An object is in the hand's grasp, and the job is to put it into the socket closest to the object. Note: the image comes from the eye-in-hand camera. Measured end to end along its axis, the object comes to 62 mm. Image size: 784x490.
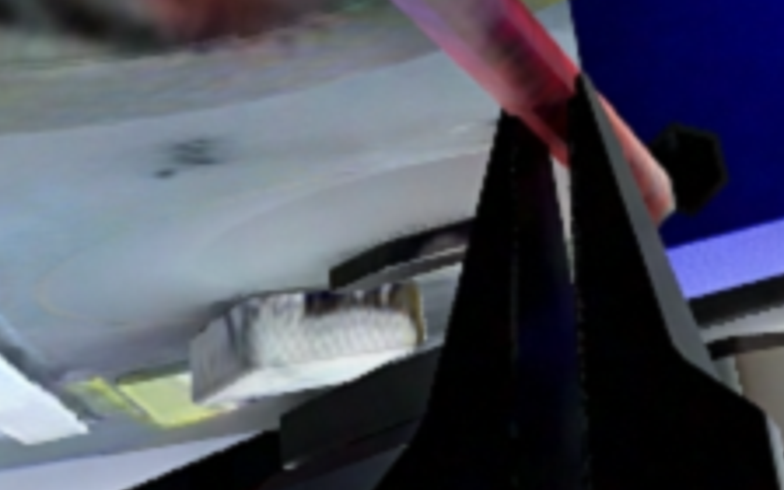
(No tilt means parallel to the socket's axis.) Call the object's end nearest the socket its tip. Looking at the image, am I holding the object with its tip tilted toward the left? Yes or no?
No

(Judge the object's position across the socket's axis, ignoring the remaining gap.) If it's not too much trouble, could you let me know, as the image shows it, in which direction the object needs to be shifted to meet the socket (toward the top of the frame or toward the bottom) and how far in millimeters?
Toward the top of the frame, 4.0 mm

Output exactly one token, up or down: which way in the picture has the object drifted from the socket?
down

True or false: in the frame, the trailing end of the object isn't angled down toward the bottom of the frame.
True

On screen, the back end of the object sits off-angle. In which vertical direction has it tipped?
Up

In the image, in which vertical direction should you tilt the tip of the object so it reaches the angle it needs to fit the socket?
Up

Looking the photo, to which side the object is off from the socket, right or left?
Left

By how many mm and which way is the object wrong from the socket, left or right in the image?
3.7 mm left

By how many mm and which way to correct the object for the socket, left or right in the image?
3.7 mm right
